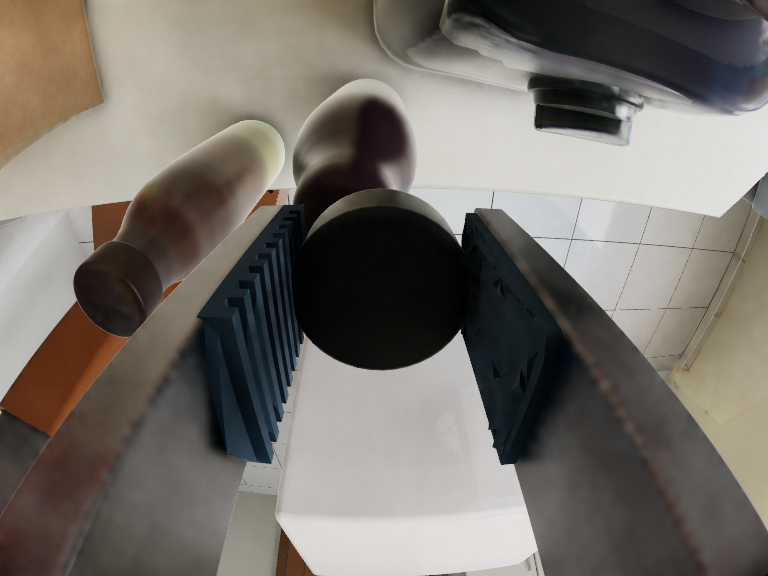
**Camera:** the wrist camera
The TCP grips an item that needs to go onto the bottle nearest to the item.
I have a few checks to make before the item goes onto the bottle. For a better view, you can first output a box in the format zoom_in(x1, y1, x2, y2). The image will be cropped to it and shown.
zoom_in(180, 140, 480, 440)
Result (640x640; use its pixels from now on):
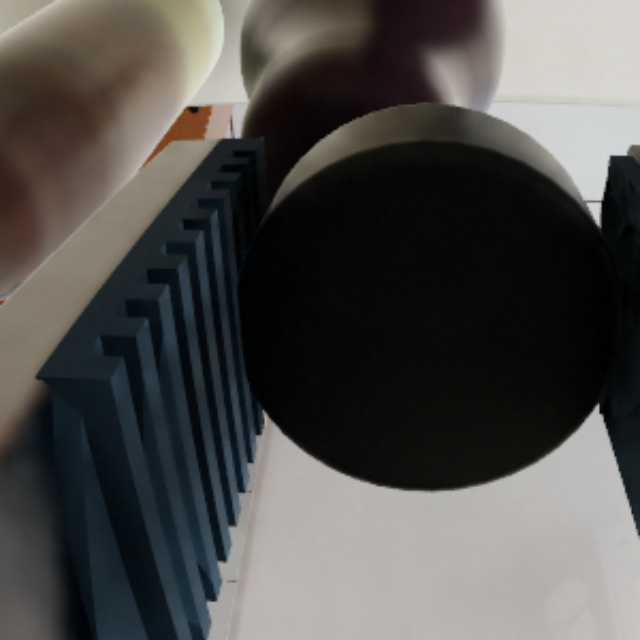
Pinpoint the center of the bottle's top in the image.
(342, 180)
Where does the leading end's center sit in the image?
(428, 265)
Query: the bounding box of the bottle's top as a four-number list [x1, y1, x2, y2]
[251, 92, 435, 259]
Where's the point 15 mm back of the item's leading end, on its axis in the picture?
(428, 341)
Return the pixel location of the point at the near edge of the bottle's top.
(349, 92)
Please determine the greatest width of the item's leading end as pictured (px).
330 px
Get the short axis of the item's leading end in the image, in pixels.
302 px
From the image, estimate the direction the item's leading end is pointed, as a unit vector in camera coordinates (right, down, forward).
[-0.01, -0.45, 0.89]
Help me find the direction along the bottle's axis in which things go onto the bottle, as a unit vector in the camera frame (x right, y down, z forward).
[-0.01, -0.57, 0.82]
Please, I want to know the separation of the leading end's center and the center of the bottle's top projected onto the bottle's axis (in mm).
17.9 mm
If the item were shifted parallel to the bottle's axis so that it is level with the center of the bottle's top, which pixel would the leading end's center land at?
(428, 183)
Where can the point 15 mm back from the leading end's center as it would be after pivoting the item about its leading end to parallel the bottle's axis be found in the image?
(428, 364)
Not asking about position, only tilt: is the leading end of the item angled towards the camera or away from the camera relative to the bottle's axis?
Away
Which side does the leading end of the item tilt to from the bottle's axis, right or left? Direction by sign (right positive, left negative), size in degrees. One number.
+1
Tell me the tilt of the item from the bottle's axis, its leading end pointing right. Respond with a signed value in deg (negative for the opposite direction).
+1
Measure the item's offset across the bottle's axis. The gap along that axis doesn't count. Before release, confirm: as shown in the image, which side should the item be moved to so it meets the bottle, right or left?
Left
